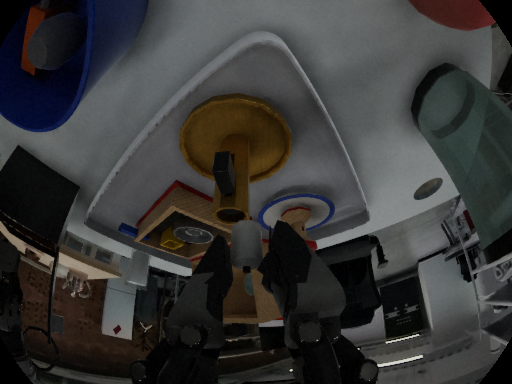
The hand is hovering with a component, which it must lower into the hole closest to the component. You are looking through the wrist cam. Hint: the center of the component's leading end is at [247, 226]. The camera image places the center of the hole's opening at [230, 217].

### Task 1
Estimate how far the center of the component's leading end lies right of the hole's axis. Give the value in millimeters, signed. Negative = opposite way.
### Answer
9.7
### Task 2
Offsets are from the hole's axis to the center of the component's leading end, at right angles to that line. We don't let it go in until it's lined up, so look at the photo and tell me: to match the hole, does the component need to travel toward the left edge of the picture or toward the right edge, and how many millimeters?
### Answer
Toward the left edge, 9.7 mm
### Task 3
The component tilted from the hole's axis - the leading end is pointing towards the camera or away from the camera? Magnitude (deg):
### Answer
5° away
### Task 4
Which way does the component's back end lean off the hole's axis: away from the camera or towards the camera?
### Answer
towards
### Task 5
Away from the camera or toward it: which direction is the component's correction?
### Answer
Away from the camera.
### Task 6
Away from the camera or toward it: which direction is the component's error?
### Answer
Toward the camera.
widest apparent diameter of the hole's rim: 30 px
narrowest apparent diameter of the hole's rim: 14 px
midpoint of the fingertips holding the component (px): [246, 239]
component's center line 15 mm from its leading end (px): [246, 251]
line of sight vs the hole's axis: 61°
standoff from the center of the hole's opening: 12.1 mm
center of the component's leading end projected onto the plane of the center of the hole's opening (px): [247, 208]
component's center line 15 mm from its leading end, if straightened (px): [247, 251]
